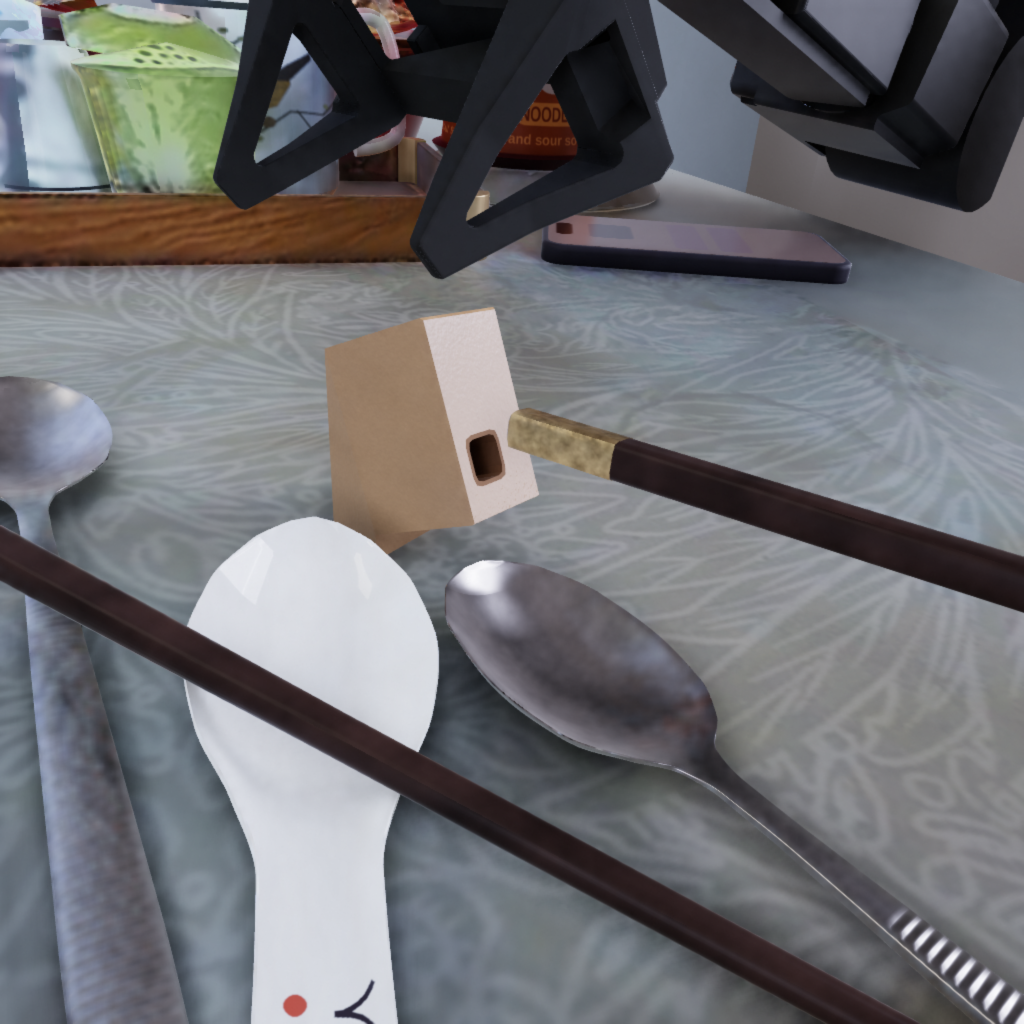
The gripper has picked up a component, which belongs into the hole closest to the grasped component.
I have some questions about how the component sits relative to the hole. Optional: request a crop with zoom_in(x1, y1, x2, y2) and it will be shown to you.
zoom_in(290, 230, 660, 600)
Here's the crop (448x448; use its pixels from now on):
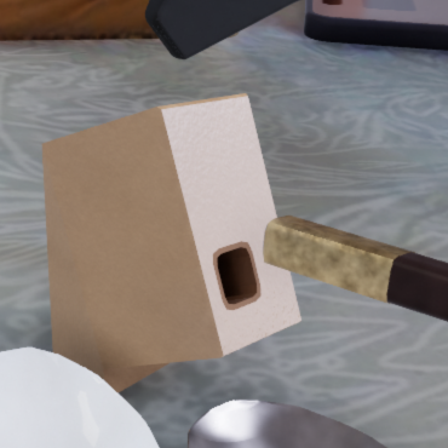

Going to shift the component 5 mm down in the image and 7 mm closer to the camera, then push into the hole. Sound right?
Not yet. That move goes the wrong way. Swing the component's rear end 23 deg up in the image and 3 deg closer to the camera, pivoting on its leading end. Roll it 3 deg counterclockwise, as seen from its rear end. Move the component 5 mm down in the image and 7 mm farther from the camera. Then push it straight in.

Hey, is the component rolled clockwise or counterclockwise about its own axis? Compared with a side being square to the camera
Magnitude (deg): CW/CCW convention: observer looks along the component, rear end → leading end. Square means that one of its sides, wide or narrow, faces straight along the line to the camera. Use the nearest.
18 deg counterclockwise

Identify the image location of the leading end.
(273, 237)

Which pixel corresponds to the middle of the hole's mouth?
(237, 275)

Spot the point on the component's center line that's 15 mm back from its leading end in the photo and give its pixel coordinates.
(358, 264)

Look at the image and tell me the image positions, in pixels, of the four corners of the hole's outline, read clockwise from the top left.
(214, 255), (247, 244), (259, 294), (227, 307)

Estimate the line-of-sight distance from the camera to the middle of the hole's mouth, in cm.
17.2 cm

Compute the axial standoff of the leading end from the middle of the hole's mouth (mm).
14

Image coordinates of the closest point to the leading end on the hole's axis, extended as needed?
(306, 264)

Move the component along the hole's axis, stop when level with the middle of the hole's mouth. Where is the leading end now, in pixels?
(203, 250)
